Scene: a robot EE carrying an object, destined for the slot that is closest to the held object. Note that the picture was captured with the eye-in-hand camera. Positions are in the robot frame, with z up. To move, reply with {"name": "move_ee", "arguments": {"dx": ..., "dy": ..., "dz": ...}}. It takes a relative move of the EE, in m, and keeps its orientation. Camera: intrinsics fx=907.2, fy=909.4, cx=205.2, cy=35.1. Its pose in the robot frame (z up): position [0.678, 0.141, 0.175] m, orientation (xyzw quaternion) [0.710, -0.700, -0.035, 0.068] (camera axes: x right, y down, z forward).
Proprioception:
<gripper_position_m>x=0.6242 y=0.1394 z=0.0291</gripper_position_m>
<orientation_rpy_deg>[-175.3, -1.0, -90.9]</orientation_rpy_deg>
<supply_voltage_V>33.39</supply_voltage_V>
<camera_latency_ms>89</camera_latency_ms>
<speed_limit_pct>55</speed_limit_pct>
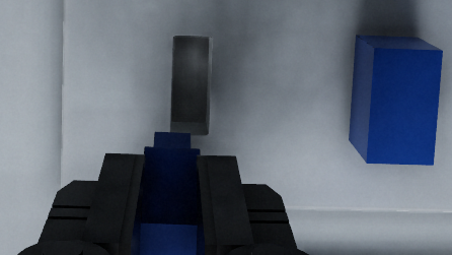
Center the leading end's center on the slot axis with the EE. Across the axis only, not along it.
{"name": "move_ee", "arguments": {"dx": 0.0160, "dy": -0.0038, "dz": 0.0000}}
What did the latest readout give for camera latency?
89 ms
